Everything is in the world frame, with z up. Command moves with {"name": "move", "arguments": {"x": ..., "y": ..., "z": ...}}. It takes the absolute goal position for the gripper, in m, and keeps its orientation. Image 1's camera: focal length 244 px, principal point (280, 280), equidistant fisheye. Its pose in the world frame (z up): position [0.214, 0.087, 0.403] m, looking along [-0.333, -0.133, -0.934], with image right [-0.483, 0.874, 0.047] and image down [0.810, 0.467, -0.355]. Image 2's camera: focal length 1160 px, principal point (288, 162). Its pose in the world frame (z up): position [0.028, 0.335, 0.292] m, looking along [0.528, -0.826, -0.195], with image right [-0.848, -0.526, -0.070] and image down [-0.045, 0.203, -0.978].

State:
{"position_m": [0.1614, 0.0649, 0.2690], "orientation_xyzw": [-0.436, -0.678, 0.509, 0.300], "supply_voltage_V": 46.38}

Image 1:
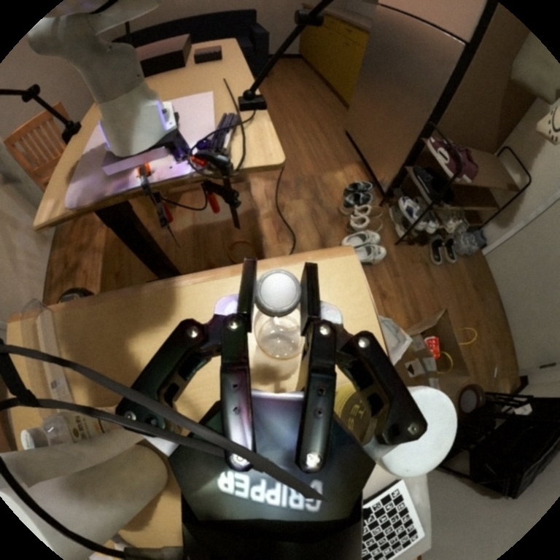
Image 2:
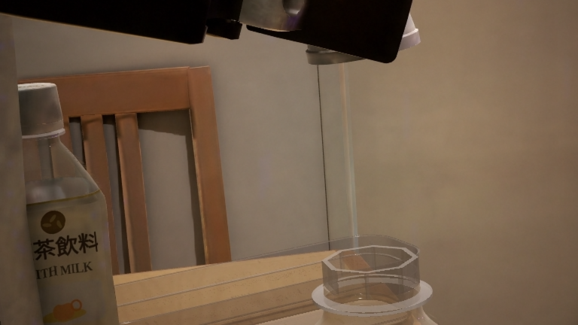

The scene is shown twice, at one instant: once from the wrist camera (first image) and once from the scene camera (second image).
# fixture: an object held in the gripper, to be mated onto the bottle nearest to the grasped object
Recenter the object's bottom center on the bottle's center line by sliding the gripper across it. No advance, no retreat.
{"name": "move", "arguments": {"x": 0.1573, "y": 0.0757, "z": 0.2690}}
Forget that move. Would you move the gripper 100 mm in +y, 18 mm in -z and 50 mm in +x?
{"name": "move", "arguments": {"x": 0.2114, "y": 0.1649, "z": 0.2510}}
